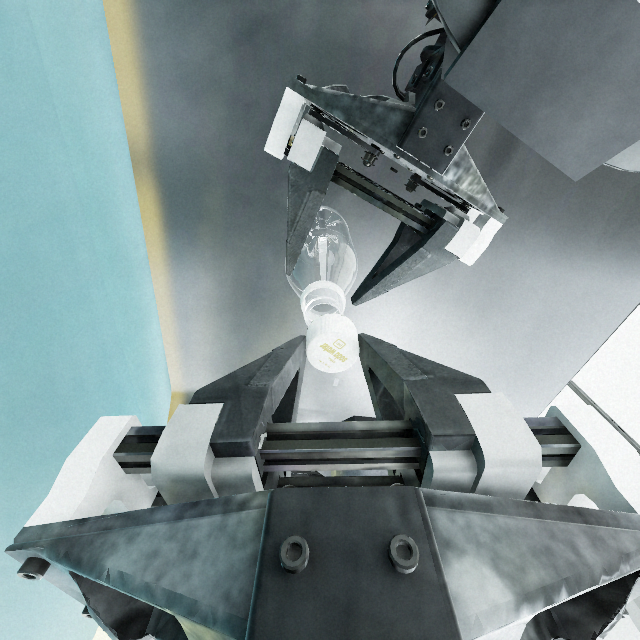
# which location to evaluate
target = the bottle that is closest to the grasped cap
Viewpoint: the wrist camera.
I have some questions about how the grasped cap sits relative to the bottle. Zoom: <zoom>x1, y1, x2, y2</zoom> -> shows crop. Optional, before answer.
<zoom>290, 270, 390, 370</zoom>
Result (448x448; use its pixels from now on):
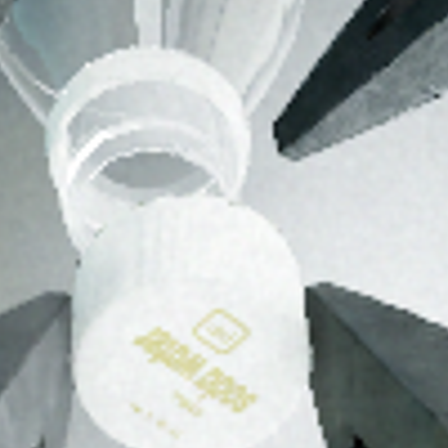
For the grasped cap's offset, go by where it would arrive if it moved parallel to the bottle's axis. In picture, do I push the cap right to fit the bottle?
No
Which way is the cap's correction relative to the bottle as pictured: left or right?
Left
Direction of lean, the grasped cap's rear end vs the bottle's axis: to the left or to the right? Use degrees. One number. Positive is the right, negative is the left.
-1
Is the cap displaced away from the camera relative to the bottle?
Yes
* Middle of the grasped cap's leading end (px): (187, 289)
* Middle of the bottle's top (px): (151, 216)
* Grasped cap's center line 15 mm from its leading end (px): (190, 358)
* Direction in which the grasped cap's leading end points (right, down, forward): [0.01, -0.53, 0.85]
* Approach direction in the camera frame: [-0.01, -0.55, 0.84]
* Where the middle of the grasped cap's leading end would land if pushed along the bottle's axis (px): (182, 228)
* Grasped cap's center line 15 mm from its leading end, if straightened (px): (192, 360)
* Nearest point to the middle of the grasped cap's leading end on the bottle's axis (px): (154, 276)
